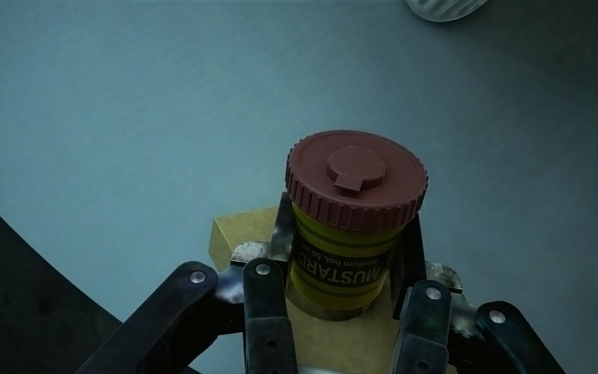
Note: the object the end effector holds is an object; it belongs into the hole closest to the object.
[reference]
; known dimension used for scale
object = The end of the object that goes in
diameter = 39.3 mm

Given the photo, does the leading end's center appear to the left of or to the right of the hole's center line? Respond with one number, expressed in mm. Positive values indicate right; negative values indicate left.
+3
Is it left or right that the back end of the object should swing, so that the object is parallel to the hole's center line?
Right
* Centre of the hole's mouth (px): (325, 280)
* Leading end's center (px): (335, 274)
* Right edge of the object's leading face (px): (381, 289)
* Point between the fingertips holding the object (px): (345, 217)
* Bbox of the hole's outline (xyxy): [277, 244, 372, 321]
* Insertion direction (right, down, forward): [-0.23, 0.76, 0.61]
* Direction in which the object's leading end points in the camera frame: [-0.10, 0.80, 0.59]
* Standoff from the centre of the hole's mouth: 7 mm
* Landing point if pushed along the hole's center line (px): (331, 285)
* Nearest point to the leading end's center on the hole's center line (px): (330, 269)
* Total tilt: 7.8 degrees
